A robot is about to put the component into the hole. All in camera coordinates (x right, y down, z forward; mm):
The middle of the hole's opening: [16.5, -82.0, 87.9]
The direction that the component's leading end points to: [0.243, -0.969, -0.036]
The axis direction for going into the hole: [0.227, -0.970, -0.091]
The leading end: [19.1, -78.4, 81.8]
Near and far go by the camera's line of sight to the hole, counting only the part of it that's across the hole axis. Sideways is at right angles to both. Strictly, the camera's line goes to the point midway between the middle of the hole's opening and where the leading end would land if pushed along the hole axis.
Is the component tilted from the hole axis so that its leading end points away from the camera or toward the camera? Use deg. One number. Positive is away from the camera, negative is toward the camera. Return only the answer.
3.2
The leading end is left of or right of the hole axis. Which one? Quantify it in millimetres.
3 mm right
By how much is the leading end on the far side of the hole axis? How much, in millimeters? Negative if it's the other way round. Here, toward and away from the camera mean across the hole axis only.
-6
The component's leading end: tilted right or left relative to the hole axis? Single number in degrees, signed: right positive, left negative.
1.0
